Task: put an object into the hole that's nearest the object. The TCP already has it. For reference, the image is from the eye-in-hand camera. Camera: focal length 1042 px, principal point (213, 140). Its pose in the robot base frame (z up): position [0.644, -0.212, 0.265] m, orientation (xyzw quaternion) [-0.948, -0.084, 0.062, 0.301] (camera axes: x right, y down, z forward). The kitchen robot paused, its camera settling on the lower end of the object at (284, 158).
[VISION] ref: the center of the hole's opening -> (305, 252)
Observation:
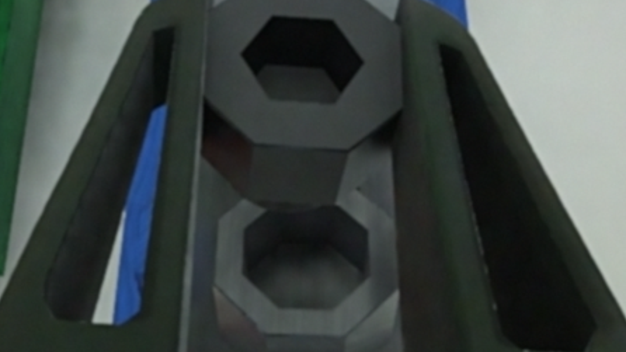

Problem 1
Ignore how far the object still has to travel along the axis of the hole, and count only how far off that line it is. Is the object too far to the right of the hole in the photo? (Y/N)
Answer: N
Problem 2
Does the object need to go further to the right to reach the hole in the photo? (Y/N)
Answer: Y
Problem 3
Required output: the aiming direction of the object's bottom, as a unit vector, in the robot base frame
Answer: [-0.11, 0.00, -0.99]
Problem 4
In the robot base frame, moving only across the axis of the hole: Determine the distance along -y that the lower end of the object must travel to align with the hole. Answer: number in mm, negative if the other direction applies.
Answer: 3.6
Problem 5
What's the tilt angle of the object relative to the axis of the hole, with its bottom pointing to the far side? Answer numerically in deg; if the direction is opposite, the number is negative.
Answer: 1
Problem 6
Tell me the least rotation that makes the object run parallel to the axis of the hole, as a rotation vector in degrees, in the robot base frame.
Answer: [0, -6, 0]
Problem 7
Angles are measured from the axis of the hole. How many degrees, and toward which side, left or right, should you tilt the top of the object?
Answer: 6 degrees, left
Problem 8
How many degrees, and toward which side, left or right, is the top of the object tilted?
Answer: 6 degrees, right
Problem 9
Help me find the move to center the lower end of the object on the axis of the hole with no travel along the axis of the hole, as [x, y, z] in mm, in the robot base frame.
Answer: [3.4, -3.6, 0.0]
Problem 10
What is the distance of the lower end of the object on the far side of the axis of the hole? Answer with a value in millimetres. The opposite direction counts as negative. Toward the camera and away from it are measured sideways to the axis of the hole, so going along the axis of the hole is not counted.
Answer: 4.1
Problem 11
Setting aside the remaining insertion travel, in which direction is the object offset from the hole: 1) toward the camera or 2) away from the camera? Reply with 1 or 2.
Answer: 2
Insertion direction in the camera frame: [0.07, 0.58, 0.81]
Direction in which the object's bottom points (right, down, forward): [-0.04, 0.56, 0.83]
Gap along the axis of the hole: 17.6 mm
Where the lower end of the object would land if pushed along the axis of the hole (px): (285, 227)
